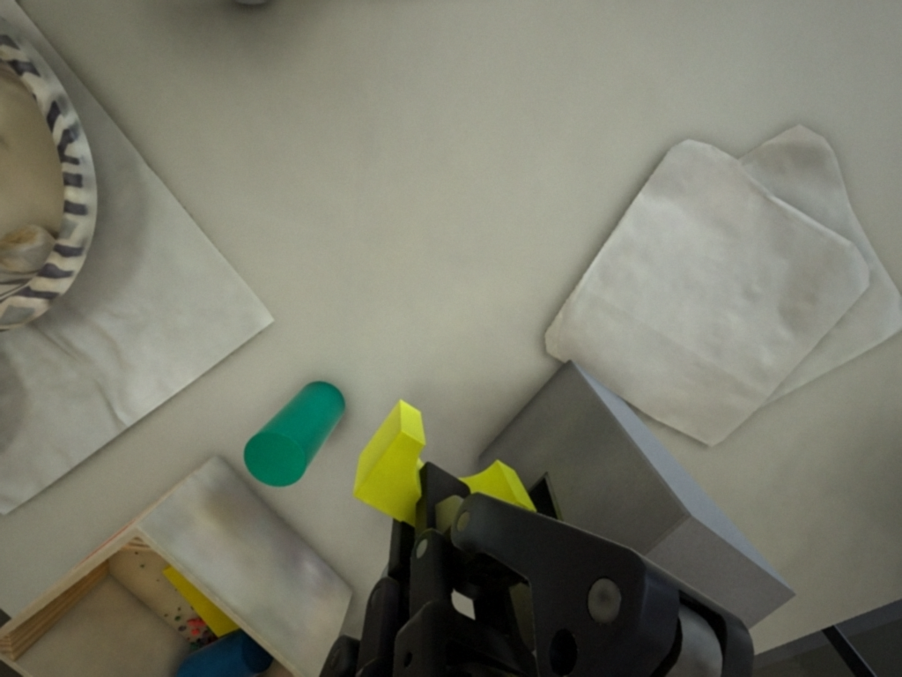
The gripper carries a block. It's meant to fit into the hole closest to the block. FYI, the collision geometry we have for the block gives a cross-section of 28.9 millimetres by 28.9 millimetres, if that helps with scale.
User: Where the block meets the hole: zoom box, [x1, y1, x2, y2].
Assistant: [330, 330, 620, 620]
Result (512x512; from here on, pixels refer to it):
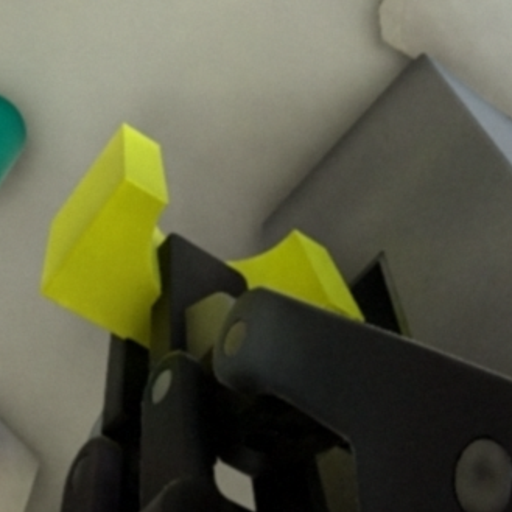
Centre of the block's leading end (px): (305, 329)
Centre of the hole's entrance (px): (343, 355)
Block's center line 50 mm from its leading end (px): (125, 224)
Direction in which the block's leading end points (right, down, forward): [0.80, 0.55, 0.23]
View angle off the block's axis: 57.6°
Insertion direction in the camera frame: [0.79, 0.59, 0.13]
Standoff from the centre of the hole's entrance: 7 mm
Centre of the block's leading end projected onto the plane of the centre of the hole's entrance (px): (327, 344)
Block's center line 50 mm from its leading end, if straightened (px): (130, 208)
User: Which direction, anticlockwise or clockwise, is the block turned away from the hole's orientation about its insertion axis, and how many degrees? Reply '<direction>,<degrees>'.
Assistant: anticlockwise,9.1
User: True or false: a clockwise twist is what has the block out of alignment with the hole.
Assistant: False
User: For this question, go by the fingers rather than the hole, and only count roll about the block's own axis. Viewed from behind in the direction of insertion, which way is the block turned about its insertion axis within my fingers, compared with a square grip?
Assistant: Anticlockwise
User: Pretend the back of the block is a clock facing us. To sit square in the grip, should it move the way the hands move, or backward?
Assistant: It should move the way the hands move, 7.5°.
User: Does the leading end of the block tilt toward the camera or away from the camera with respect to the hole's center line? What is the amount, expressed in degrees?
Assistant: Away, 5.0°
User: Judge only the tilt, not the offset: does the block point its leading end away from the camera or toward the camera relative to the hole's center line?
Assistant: Away
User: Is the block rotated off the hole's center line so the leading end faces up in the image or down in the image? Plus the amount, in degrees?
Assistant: Up, 3.7°
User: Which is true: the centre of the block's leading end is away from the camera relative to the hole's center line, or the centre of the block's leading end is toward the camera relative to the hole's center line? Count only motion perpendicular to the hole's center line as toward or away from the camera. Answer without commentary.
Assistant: Away
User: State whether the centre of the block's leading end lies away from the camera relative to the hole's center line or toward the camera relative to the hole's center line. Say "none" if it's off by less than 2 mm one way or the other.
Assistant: Away
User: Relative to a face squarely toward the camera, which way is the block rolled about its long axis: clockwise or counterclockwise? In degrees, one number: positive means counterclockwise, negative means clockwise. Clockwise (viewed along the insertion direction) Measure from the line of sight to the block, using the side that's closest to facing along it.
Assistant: -23.9
